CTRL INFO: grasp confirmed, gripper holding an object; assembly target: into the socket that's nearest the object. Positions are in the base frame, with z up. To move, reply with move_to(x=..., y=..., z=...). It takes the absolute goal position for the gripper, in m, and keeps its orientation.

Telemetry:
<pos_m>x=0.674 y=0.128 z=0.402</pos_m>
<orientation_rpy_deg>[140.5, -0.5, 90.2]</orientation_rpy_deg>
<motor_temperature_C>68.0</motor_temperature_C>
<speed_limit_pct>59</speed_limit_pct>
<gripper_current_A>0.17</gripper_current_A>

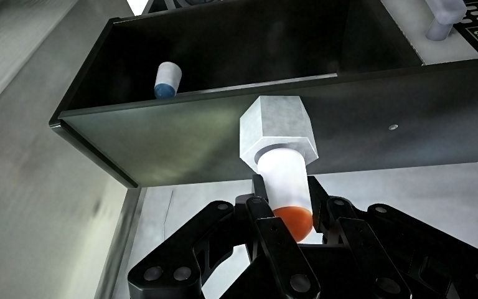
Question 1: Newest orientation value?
[140.5, -0.5, 90.2]
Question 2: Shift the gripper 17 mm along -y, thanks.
move_to(x=0.674, y=0.111, z=0.402)
